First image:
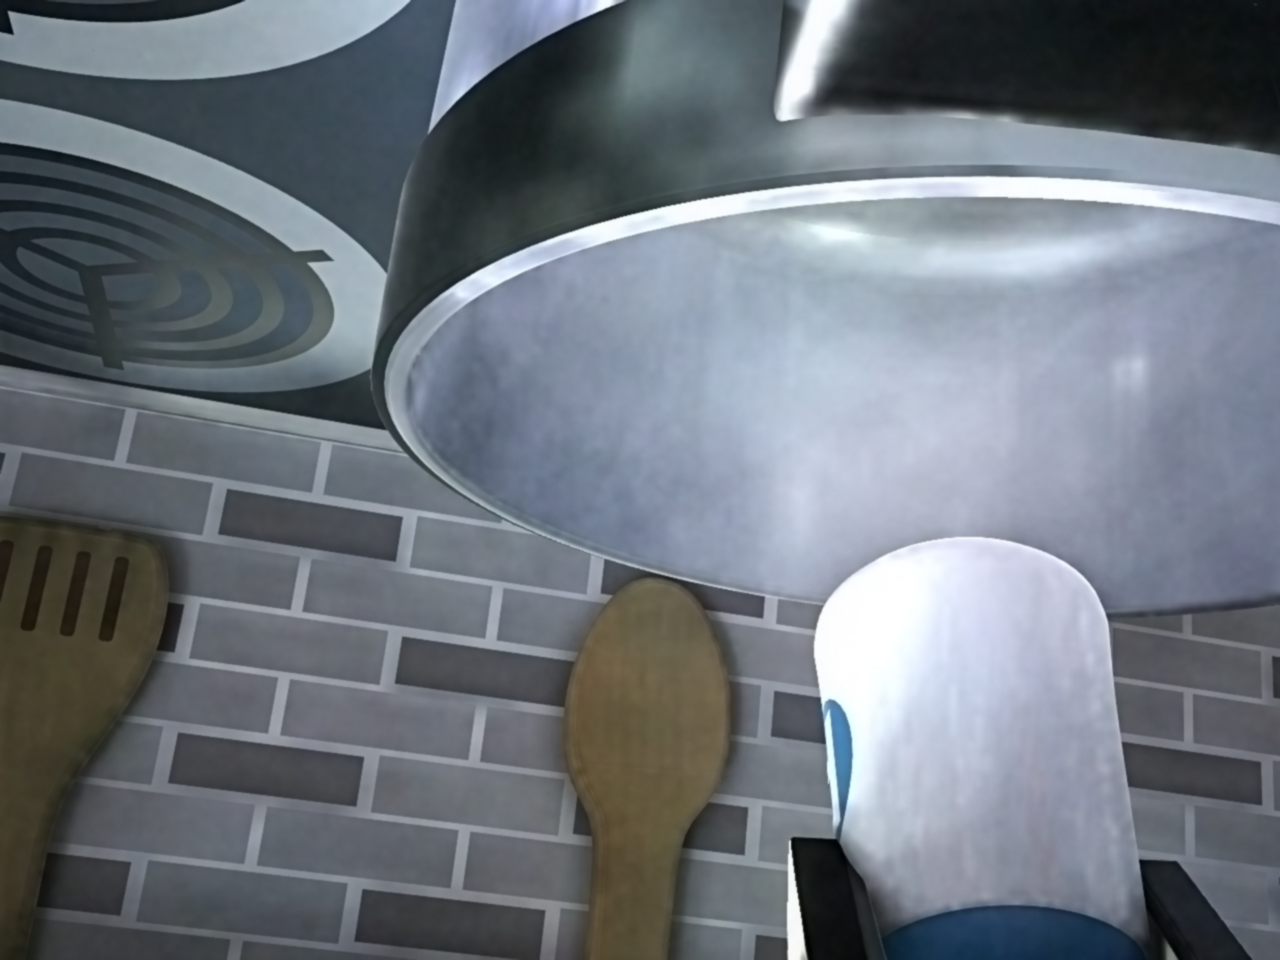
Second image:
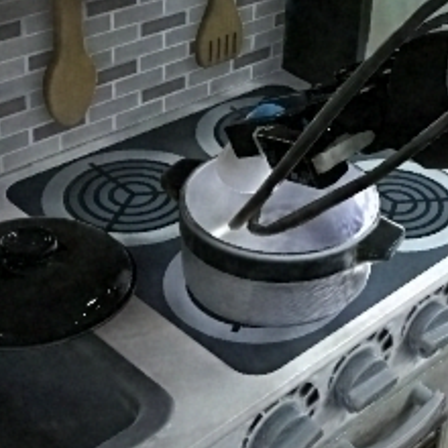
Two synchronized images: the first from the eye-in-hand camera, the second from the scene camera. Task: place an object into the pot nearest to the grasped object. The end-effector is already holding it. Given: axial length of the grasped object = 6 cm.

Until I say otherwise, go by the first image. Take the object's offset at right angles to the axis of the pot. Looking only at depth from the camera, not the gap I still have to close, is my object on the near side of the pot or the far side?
It's on the far side.
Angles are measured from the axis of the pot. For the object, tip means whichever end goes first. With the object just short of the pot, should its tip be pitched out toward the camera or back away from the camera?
Out toward the camera
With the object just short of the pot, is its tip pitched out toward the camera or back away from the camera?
Back away from the camera
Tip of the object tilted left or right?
Left
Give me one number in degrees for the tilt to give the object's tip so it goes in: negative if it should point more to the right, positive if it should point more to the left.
-7°
